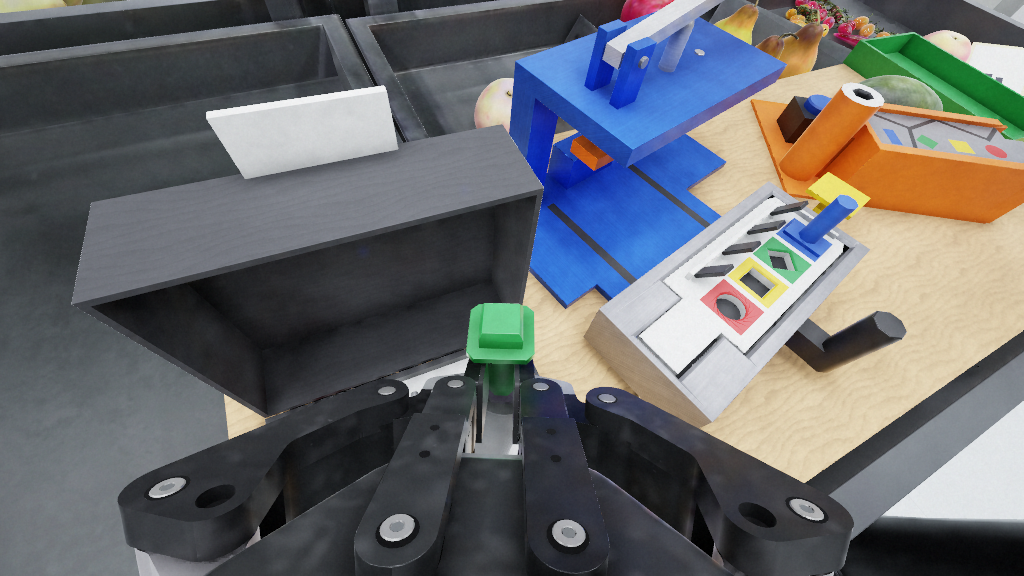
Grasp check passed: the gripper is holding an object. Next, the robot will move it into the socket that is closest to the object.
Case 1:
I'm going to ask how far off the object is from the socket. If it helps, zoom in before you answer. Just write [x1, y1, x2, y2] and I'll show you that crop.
[440, 290, 570, 420]
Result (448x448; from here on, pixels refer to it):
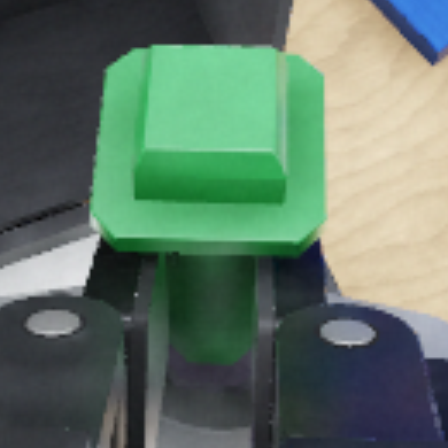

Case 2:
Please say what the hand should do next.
Tilt the object's back end 8 degrees right and 11 degrees away from the camera, pivoting on its leading end. Then push it straight in.
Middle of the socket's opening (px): [211, 326]
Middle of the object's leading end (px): [213, 315]
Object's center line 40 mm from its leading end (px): [212, 134]
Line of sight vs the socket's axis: 36 degrees
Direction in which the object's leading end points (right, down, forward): [-0.02, 0.65, 0.76]
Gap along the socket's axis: 2.5 mm
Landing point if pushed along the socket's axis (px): [209, 327]
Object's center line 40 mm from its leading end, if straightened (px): [283, 96]
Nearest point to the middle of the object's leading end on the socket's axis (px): [215, 314]
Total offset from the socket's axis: 0.3 mm
